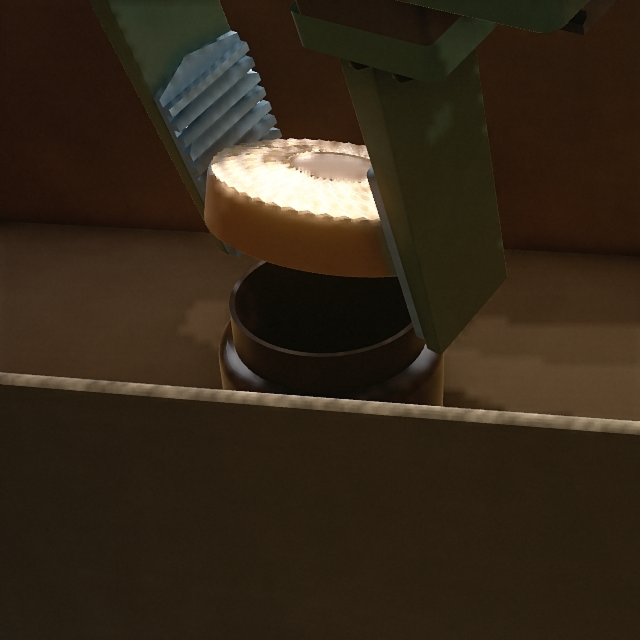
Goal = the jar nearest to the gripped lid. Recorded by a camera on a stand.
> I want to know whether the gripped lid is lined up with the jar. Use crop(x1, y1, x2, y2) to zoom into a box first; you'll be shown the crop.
crop(120, 140, 500, 520)
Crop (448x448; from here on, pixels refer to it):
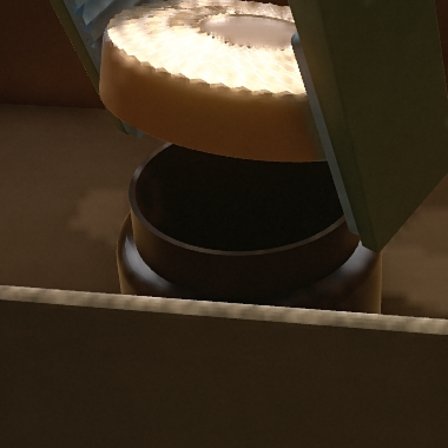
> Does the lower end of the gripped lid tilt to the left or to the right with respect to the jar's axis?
Left
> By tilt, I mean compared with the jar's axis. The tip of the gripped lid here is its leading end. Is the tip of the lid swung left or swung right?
It's swung left.
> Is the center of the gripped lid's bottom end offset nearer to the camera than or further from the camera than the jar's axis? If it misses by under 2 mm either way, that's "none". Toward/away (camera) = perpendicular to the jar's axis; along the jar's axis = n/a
Nearer
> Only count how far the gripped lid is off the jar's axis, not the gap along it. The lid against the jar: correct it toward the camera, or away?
away
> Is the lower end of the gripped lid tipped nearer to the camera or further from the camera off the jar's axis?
Nearer
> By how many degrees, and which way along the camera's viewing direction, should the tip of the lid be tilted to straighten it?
11° away from the camera
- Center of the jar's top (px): x=245, y=183
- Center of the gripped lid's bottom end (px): x=249, y=103
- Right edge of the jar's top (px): x=363, y=177
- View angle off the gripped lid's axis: 71 deg
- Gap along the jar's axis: 22 mm
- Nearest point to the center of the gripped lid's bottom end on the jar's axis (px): x=240, y=85
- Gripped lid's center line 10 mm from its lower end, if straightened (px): x=247, y=55
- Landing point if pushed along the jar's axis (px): x=254, y=203
